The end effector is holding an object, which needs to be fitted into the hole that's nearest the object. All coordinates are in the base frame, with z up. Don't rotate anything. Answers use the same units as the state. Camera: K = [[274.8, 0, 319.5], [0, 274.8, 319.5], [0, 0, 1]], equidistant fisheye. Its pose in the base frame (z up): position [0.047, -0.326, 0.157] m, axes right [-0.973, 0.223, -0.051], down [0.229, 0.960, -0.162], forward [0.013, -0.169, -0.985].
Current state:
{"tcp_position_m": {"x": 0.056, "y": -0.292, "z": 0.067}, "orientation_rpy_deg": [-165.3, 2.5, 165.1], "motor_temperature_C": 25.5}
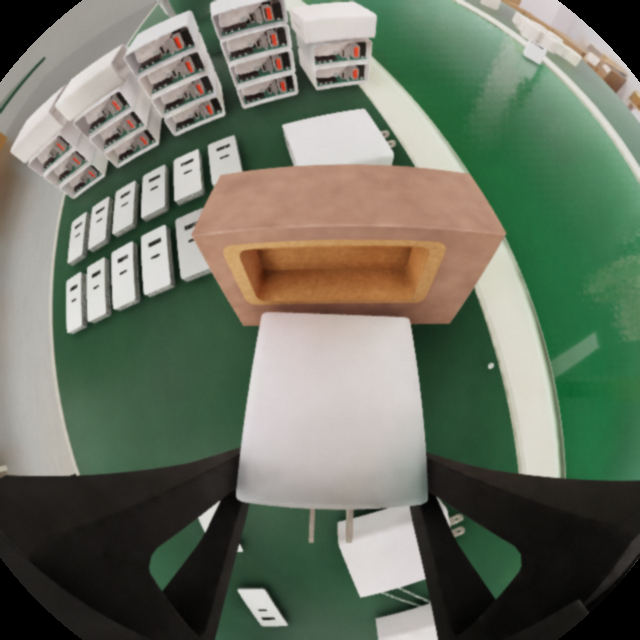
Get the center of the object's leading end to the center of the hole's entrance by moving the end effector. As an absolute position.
{"x": 0.053, "y": -0.306, "z": 0.092}

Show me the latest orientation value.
[-165.3, 2.5, 165.1]
